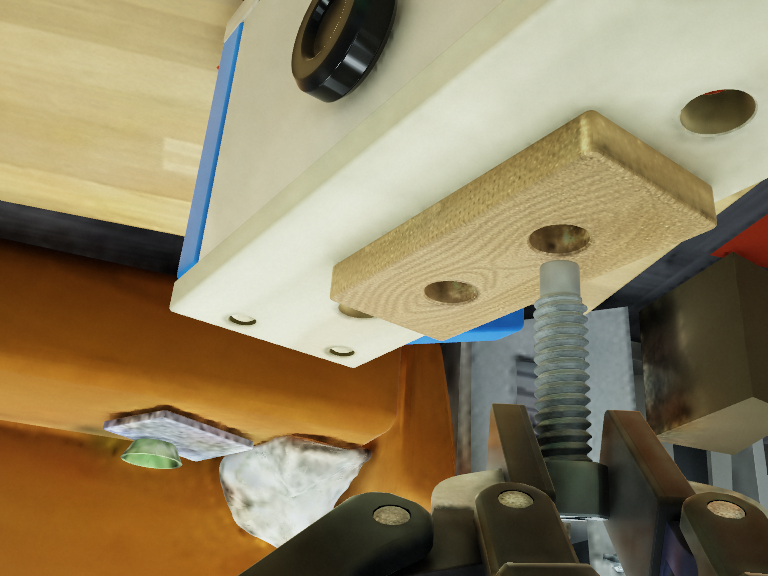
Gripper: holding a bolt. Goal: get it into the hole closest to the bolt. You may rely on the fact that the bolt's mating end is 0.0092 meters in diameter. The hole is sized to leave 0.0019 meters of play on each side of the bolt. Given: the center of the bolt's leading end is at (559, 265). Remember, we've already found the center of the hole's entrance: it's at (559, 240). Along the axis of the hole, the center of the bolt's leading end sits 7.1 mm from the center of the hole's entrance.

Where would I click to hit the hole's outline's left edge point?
(529, 242)
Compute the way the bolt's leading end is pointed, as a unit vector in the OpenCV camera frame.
[0.05, -0.95, 0.31]
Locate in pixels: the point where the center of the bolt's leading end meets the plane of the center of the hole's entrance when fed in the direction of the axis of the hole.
(558, 236)
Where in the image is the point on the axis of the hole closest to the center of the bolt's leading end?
(560, 269)
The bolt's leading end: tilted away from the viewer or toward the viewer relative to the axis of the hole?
Toward
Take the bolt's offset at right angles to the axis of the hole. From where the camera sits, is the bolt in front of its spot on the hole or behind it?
in front
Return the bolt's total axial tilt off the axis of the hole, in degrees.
8
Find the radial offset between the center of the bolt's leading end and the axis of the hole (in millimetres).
2
